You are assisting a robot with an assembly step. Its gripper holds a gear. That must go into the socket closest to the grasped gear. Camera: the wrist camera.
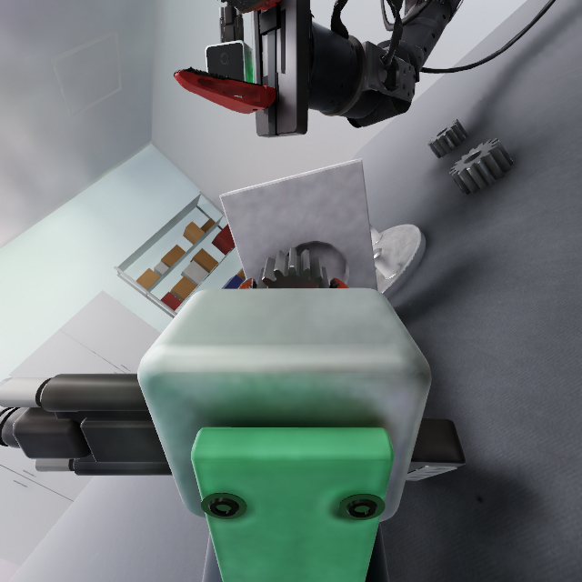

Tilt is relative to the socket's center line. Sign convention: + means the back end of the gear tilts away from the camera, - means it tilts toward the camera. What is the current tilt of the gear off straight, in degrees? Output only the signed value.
+8

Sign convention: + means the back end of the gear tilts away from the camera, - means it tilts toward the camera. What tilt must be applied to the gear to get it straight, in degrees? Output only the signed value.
-8

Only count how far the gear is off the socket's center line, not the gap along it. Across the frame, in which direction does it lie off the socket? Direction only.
left
